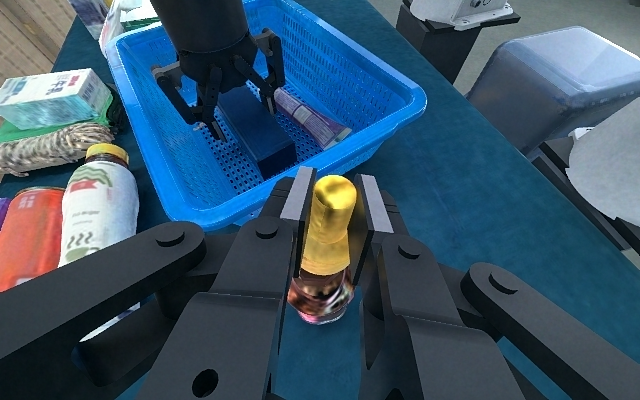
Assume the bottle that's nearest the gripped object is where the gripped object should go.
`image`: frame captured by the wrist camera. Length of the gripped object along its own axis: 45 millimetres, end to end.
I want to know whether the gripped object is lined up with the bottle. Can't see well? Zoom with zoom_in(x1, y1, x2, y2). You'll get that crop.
zoom_in(270, 180, 400, 310)
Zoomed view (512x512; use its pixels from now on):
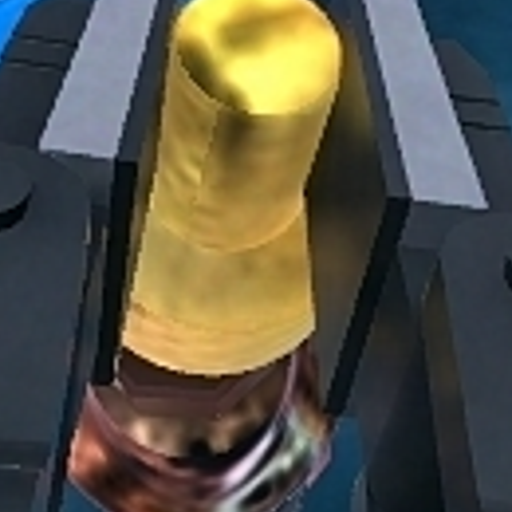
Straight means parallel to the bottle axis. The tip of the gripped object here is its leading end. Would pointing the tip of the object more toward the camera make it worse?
Yes
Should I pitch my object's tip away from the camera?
Yes.
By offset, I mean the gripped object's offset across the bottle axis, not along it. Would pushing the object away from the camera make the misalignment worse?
Yes
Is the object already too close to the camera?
No
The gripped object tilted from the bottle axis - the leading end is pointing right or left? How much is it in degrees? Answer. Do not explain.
7.0° left
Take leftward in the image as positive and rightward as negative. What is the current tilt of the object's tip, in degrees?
7.0°
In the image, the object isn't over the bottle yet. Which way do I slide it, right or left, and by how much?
Left, 3.9 mm
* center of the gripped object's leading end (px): (206, 243)
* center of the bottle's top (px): (180, 295)
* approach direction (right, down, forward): [0.02, 0.50, 0.87]
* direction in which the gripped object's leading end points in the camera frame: [-0.10, 0.55, 0.83]
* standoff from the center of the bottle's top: 8.3 mm
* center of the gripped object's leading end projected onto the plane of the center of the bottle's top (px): (206, 263)
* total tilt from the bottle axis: 7.9°
